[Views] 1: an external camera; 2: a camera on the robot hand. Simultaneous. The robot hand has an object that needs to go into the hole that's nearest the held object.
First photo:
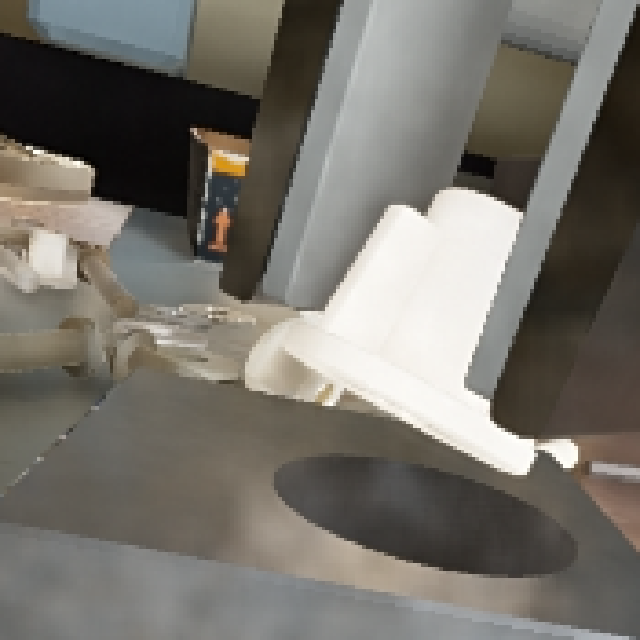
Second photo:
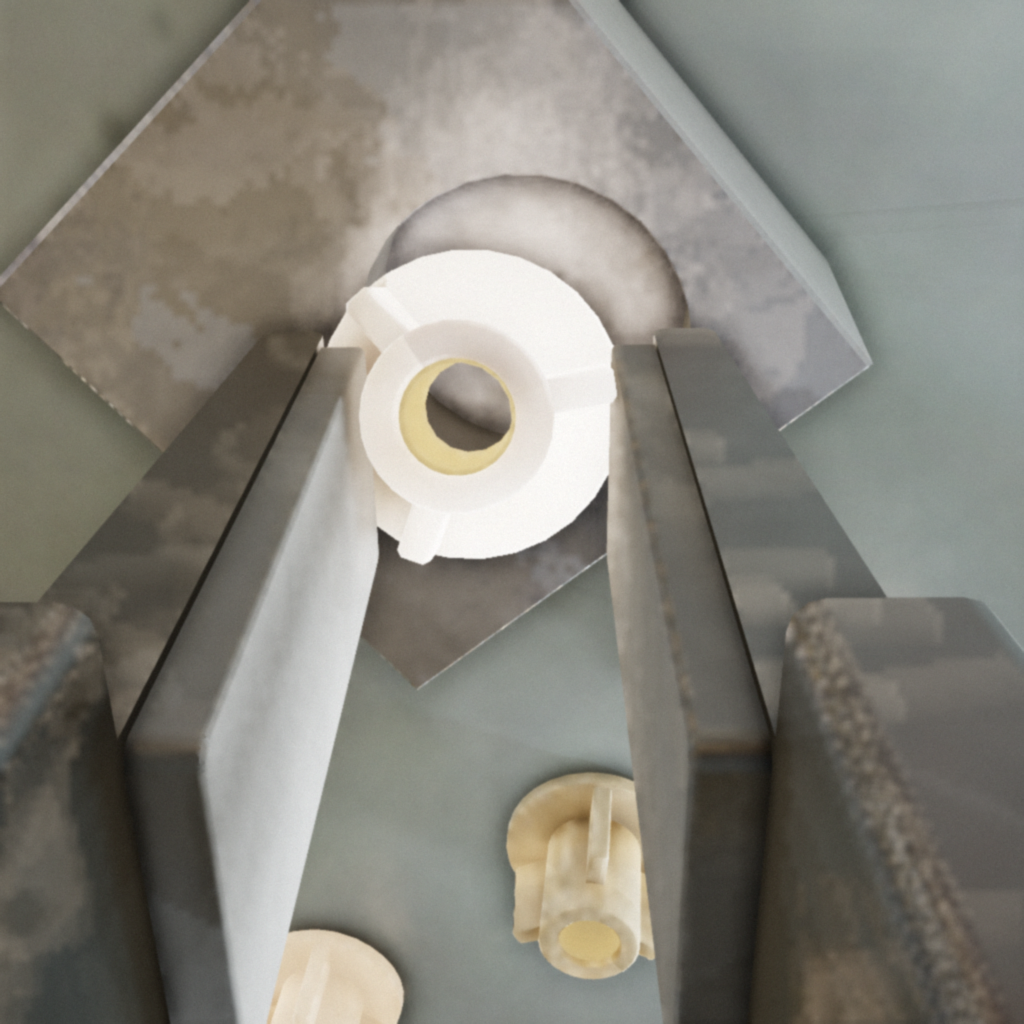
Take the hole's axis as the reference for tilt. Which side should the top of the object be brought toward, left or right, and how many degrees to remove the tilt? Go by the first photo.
Left, 15°

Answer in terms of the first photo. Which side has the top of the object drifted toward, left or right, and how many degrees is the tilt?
Right, 15°

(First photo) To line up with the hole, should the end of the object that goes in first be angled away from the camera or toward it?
away

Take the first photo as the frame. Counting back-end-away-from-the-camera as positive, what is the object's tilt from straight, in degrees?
15 degrees

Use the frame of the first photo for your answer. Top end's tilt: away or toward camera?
away

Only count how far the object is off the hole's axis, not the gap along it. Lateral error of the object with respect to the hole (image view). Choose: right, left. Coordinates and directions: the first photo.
Left

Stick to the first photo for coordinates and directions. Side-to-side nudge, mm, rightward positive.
4.1 mm

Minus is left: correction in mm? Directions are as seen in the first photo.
4.1 mm
